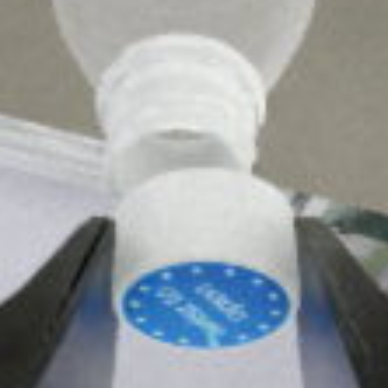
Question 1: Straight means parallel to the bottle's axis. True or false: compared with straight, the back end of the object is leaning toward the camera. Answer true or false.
false
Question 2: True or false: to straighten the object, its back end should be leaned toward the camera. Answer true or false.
true
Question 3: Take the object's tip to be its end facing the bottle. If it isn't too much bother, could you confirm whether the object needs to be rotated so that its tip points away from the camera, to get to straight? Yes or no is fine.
Yes
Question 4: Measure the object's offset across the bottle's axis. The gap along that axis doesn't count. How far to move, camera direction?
5.3 mm toward the camera.
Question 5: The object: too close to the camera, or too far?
Too far
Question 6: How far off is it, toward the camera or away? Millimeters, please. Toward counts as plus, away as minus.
-5.3 mm
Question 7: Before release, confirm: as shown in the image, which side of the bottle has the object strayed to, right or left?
Right
